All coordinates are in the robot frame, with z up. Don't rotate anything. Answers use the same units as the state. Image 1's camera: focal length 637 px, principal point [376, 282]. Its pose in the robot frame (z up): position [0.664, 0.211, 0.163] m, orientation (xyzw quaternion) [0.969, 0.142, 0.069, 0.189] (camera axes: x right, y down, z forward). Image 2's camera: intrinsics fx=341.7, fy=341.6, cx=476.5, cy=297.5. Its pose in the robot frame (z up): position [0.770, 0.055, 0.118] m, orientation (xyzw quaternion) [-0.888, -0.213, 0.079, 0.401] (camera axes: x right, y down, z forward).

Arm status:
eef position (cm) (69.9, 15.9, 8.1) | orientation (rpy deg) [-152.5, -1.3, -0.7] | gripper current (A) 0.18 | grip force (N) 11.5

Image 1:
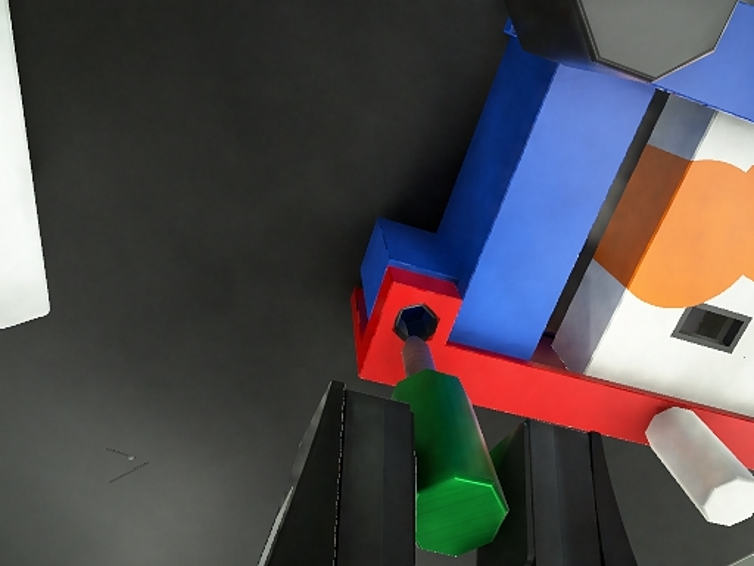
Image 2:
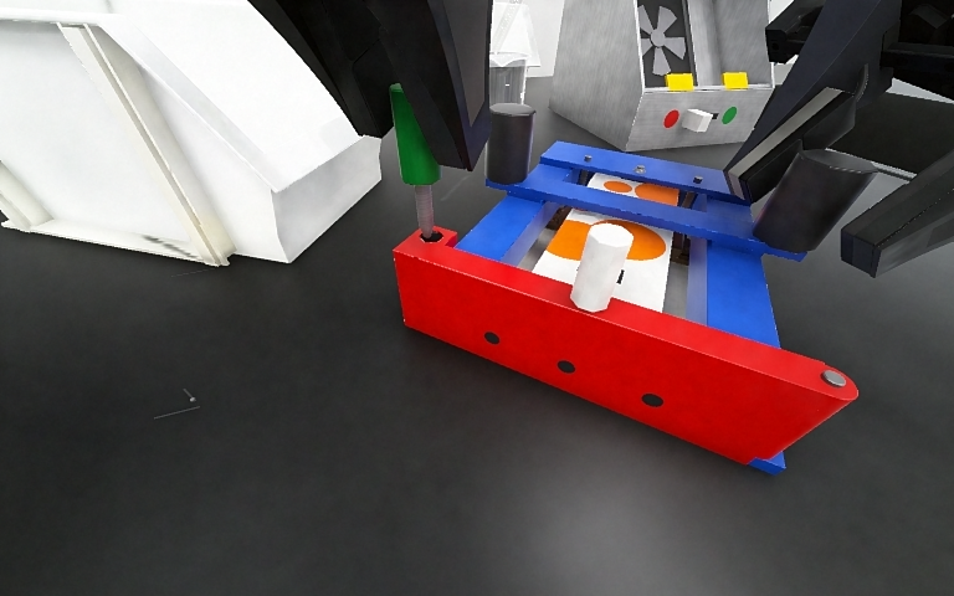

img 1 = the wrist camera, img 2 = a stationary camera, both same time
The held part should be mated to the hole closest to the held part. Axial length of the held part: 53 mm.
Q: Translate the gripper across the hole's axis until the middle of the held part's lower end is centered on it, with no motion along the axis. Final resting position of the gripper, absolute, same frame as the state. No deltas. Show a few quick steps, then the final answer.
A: Now at (69.9, 15.9, 8.1)
Move by (0.0, 0.3, 0.0)
x: 69.9 + 0.0 = 69.9
y: 15.9 + 0.3 = 16.2
z: 8.1 + 0.0 = 8.1
So: (69.9, 16.2, 8.1)
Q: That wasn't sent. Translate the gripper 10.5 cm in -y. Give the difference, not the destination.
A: (0.0, -10.5, 0.0)
